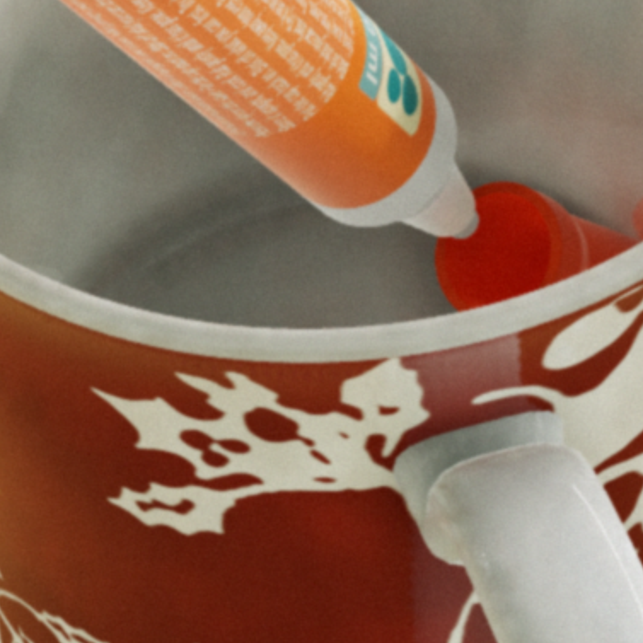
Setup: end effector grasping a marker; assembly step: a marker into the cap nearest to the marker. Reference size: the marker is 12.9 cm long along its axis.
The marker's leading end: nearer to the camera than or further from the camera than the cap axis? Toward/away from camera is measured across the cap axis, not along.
further
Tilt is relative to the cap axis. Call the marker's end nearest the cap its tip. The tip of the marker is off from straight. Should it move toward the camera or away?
toward
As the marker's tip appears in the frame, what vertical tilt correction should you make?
Tip tilted up
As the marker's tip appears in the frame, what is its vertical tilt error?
Tip tilted down
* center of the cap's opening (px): (497, 252)
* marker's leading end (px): (464, 224)
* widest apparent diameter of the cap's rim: 120 px
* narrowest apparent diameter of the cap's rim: 104 px
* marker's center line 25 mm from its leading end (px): (375, 145)
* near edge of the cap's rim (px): (548, 267)
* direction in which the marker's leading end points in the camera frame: [0.42, 0.30, 0.86]
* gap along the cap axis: 4.2 mm
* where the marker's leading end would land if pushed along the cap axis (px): (484, 230)
